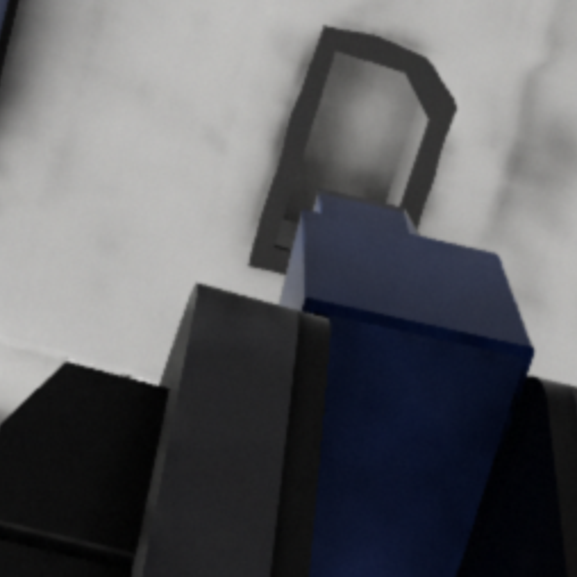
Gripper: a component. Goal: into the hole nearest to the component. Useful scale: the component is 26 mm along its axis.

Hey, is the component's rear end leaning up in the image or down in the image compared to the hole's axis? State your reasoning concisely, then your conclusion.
Leading end at x=352, y=323
20 mm back along its center line: x=365, y=458
If it were straight, that would be at x=366, y=445
The difference has a component of 13.4 px down in the image
At about 16.55 px/mm, that's 13.4 / 16.55 = 0.8 mm
Its rear end leans asin(0.8 / 20) = 2° that way, so its leading end points up in the image
So: Down
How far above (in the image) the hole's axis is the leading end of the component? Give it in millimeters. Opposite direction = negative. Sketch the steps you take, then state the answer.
Leading end at x=352, y=323, hole at x=356, y=166
Gap along the axis ≈ 35.3 mm
Pushed straight in, it lands at x=336, y=189
Its miss has a component of 22.1 px down in the image
Scale that way ≈ 11.04 px/mm
Offset = 22.1 / 11.04 = 2.0 mm
So: -2.0
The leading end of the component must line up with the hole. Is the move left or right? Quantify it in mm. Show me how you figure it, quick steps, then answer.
Leading end at x=352, y=323, hole at x=356, y=166
Gap along the axis ≈ 35.3 mm
Pushed straight in, it lands at x=336, y=189
Its miss has a component of 20.5 px left
Scale that way ≈ 11.38 px/mm
Offset = 20.5 / 11.38 = 1.8 mm
So: Right, 1.8 mm
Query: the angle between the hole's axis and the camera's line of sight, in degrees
14°
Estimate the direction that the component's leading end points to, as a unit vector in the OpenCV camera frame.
[-0.07, -0.35, 0.93]
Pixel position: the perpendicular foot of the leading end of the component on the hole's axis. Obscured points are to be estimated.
x=378, y=294
